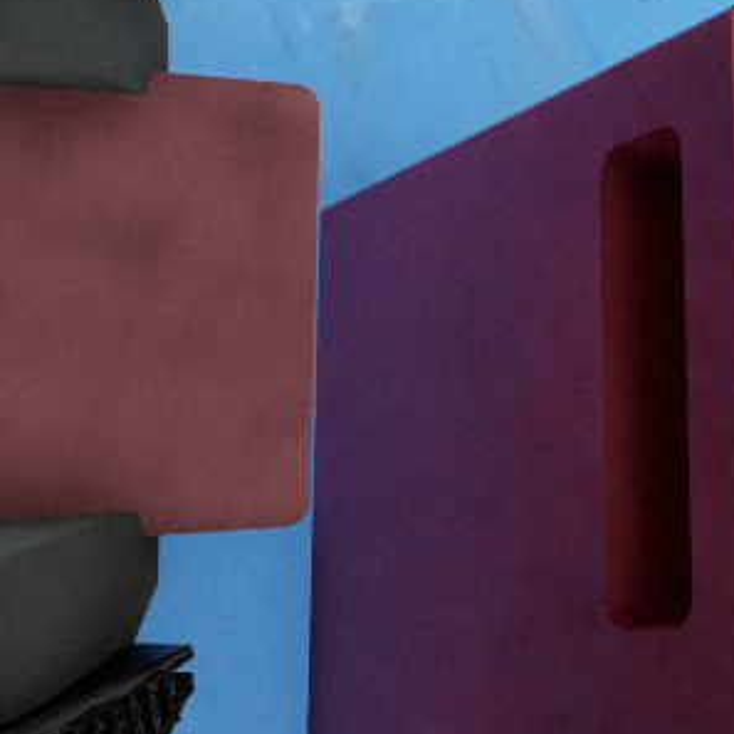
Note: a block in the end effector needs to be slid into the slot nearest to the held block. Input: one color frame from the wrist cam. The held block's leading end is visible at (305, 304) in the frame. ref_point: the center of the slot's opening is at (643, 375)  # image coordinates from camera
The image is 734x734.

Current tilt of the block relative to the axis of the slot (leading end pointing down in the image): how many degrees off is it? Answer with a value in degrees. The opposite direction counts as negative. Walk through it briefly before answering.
Leading end at (305, 304)
30 mm back along its center line: (36, 301)
If it were straight, that would be at (40, 281)
The difference has a component of 19.4 px down in the image
At about 9.2 px/mm, that's 19.4 / 9.2 = 2.1 mm
Its tail end leans asin(2.1 / 30) = 4° that way, so its leading end points up in the image
So: -4
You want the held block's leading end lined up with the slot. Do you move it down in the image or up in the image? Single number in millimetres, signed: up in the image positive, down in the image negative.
-5.3
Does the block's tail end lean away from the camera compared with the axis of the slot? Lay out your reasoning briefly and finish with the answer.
Leading end at (305, 304)
30 mm back along its center line: (36, 301)
If it were straight, that would be at (40, 281)
The difference has a component of 3.7 px away from the camera
At about 2.48 px/mm, that's 3.7 / 2.48 = 1.5 mm
Its tail end leans asin(1.5 / 30) = 3° that way, so its leading end points toward the camera
So: Yes
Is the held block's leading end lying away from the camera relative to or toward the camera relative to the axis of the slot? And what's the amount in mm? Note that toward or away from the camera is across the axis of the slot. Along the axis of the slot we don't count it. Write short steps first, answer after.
Leading end at (305, 304), slot at (643, 375)
Gap along the axis ≈ 28.5 mm
Pushed straight in, it lands at (514, 321)
Its miss has a component of 132.5 px away from the camera
Scale that way ≈ 4.26 px/mm
Offset = 132.5 / 4.26 = 31.1 mm
So: Away, 31.1 mm
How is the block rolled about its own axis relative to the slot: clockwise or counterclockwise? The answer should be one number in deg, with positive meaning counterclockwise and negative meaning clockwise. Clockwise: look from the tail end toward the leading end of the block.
-9
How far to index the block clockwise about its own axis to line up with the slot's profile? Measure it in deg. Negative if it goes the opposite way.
-9
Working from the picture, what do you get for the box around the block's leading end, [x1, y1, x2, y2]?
[283, 86, 327, 524]
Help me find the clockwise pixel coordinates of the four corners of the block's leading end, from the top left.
(294, 96), (327, 86), (316, 524), (283, 514)
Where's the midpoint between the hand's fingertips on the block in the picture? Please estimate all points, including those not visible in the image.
(147, 301)
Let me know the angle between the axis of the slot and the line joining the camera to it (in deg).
56 degrees
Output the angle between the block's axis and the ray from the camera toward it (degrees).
70 degrees
